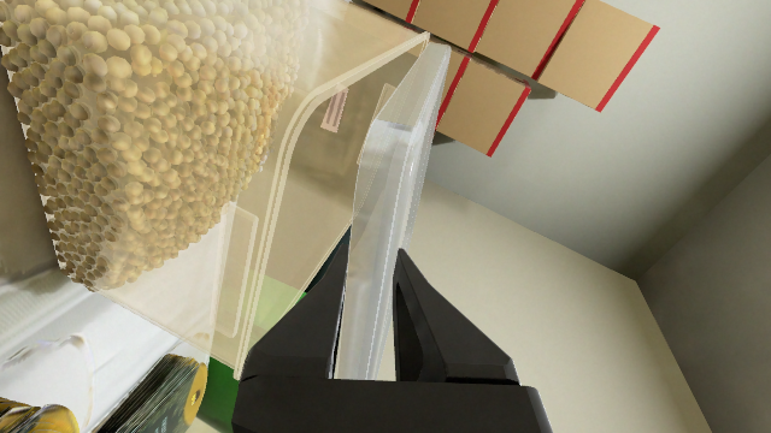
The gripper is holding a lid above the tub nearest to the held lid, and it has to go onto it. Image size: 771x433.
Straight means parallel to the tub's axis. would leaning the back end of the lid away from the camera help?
yes
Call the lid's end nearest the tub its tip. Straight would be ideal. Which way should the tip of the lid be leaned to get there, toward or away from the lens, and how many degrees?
Toward the lens, 3°
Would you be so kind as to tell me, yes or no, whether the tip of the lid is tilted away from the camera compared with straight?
Yes
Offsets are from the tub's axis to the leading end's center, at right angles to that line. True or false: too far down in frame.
True
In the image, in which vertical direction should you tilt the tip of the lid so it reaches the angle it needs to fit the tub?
Up
